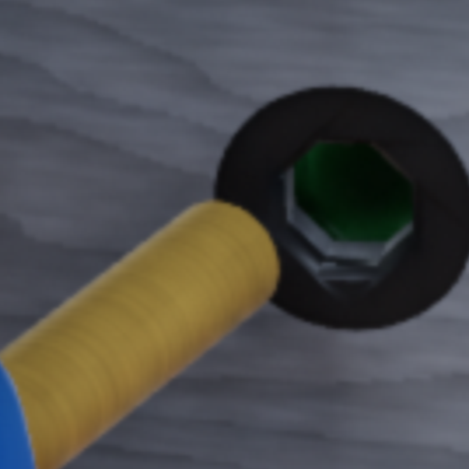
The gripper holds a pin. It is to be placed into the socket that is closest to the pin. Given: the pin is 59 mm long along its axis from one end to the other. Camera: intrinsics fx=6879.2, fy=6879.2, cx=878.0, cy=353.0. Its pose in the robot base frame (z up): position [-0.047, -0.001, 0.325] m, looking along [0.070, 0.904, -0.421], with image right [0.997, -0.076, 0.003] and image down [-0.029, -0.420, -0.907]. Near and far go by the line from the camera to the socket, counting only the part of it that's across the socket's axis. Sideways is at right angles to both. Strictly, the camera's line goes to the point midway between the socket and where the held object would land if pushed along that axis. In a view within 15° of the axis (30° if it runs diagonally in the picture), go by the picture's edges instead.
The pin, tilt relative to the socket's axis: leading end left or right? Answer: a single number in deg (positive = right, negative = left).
14
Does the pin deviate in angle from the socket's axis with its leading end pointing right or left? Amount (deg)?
14° right
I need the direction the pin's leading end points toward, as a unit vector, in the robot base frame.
[0.45, 0.89, -0.01]
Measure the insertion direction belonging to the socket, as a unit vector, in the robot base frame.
[0.21, 0.98, 0.01]
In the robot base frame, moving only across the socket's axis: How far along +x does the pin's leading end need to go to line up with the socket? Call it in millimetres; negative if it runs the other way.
5
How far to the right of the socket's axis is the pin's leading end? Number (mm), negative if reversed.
-6
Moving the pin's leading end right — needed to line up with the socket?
yes
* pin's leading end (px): (228, 255)
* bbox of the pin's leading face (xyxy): [174, 198, 282, 311]
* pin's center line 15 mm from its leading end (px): (118, 340)
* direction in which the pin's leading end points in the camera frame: [0.38, -0.37, 0.84]
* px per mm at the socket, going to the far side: 13.2
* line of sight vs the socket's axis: 27°
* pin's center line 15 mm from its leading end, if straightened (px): (175, 352)
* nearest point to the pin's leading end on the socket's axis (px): (300, 299)
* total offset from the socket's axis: 6 mm
